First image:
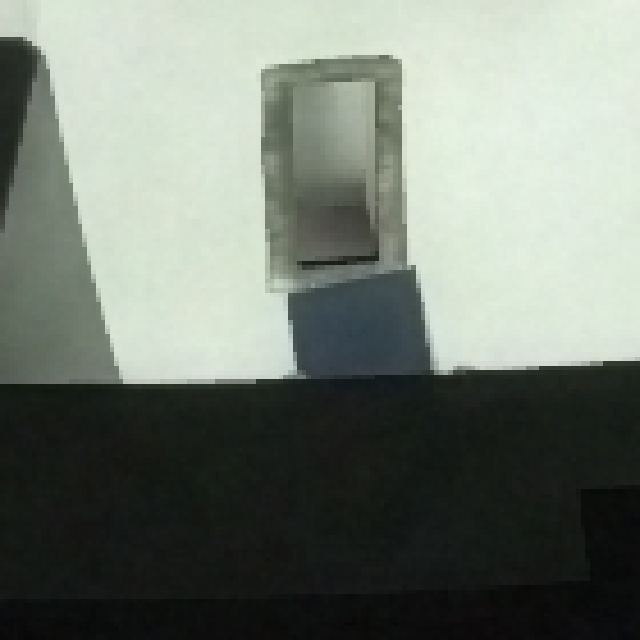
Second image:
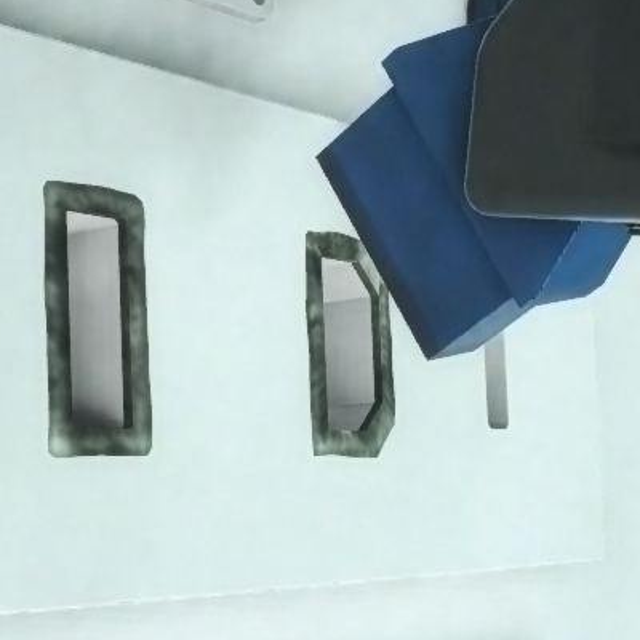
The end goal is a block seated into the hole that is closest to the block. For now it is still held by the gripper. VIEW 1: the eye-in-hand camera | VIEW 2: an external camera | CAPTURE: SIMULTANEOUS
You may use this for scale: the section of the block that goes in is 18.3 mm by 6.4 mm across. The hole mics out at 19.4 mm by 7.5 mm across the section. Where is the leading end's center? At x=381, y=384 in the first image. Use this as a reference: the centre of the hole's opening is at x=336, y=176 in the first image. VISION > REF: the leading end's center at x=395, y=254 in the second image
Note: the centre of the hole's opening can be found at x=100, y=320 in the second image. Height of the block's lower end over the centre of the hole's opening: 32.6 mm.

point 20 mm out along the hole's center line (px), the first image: x=366, y=306
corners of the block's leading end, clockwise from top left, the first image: x=313, y=280, x=397, y=262, x=449, y=486, x=366, y=504
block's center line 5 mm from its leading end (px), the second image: x=438, y=218
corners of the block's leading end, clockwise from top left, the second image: x=314, y=156, x=365, y=154, x=475, y=351, x=427, y=361
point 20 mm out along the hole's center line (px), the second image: x=274, y=293
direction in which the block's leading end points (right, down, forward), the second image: [-0.65, 0.49, 0.58]
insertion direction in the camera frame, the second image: [-0.81, 0.08, 0.58]
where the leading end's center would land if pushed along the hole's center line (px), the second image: x=95, y=302
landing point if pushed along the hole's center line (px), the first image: x=330, y=161

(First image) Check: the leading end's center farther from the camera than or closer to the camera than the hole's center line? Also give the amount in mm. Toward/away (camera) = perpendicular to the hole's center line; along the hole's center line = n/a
closer, 1.6 mm

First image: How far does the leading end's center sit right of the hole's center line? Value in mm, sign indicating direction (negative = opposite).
-0.2

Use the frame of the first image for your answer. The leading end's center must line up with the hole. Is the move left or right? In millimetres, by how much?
right, 0.2 mm

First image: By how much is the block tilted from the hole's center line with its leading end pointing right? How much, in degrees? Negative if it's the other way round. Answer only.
+2.4

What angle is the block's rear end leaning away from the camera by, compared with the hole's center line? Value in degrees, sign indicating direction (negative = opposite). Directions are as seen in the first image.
-25.1

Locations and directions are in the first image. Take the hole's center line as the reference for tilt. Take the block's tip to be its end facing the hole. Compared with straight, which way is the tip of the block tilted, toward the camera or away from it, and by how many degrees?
Away from the camera, 25.1°

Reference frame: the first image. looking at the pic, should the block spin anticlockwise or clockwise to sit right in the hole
clockwise

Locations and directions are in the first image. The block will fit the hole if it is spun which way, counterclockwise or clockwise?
clockwise
